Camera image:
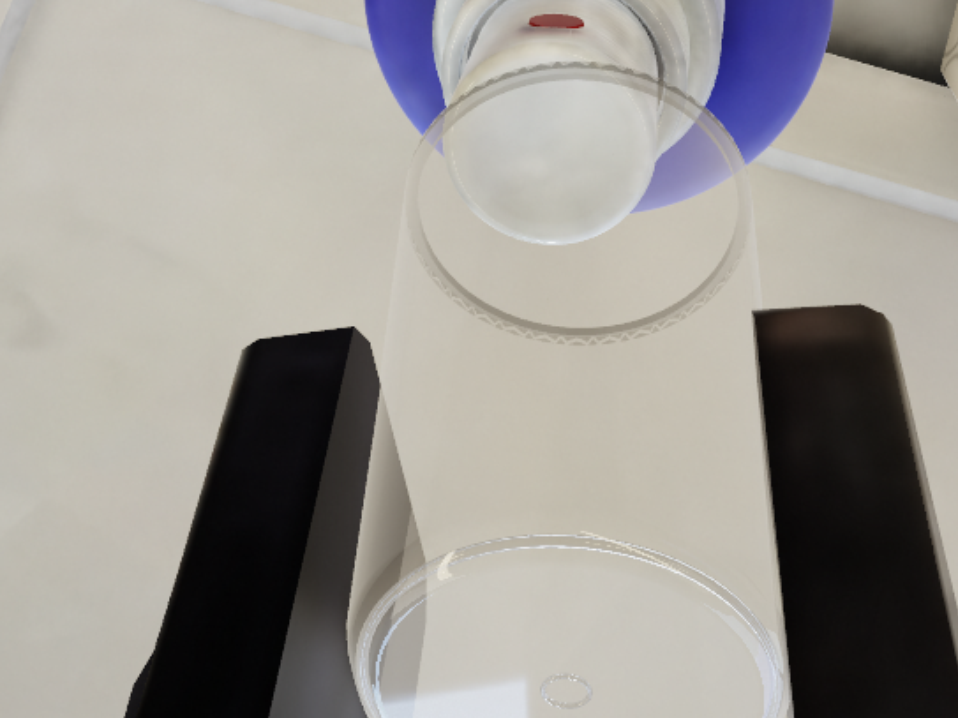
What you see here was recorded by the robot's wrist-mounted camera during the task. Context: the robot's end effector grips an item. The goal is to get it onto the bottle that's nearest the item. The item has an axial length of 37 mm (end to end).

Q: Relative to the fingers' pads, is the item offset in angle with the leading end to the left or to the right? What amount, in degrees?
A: left, 1°
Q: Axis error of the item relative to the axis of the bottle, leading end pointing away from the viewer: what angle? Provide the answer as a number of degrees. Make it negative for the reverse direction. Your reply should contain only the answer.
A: -16
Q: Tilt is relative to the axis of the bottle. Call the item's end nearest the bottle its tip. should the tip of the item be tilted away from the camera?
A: yes
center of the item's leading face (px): (576, 207)
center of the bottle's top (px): (546, 148)
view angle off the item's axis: 37°
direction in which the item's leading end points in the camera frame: [0.10, -0.52, 0.85]
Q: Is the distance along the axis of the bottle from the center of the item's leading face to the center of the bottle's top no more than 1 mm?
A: no
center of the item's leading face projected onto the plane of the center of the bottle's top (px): (589, 152)
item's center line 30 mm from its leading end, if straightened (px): (526, 421)
